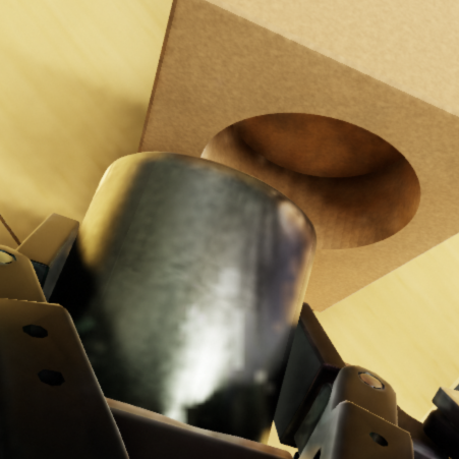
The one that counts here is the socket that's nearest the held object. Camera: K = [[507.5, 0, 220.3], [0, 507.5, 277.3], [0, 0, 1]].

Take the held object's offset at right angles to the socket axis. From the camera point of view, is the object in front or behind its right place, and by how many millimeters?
In front, 2.2 mm

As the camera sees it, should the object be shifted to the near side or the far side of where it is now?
the far side

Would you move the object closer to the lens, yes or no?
No

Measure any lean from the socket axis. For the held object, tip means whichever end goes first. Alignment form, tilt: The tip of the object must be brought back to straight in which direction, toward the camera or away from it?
The tip must be brought back 9° away from the camera.

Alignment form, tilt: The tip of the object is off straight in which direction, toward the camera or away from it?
The tip is off straight by 9° toward the camera.

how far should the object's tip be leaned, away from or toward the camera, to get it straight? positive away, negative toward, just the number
+9°

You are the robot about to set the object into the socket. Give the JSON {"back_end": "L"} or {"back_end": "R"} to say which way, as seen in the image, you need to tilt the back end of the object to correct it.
{"back_end": "R"}

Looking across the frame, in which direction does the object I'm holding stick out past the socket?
To the left.

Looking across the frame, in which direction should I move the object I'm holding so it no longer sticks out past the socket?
To the right.
